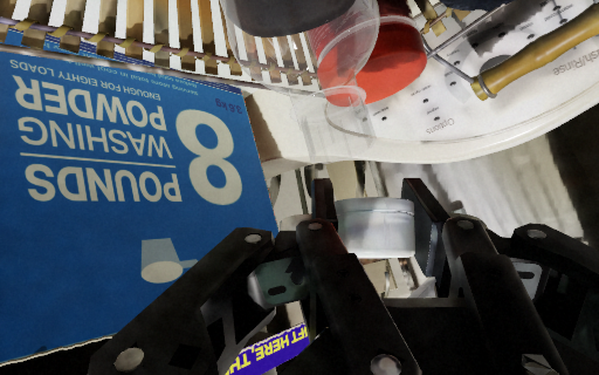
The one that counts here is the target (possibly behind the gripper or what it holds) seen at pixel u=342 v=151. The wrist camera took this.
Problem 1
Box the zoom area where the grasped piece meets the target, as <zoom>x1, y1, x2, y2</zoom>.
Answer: <zoom>260, 100, 440, 280</zoom>
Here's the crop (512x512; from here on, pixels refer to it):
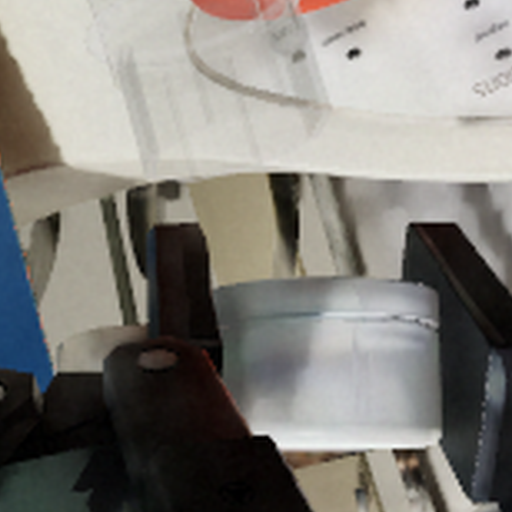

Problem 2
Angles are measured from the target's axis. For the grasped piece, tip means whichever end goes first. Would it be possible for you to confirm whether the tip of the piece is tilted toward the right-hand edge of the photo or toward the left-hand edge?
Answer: It is tilted toward the right-hand edge.

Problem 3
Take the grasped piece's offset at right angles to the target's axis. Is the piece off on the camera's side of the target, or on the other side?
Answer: the other side

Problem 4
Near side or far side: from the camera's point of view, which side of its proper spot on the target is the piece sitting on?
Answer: Far side

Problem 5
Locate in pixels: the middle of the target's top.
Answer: x=236, y=146

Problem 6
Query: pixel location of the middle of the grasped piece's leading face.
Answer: x=316, y=296

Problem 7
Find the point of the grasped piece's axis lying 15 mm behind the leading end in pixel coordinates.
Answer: x=319, y=411

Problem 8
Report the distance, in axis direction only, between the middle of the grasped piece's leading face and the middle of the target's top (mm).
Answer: 22.0 mm

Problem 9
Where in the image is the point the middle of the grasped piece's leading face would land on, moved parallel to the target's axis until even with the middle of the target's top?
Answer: x=269, y=142

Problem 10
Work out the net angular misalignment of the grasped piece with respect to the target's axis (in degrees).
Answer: 15 degrees
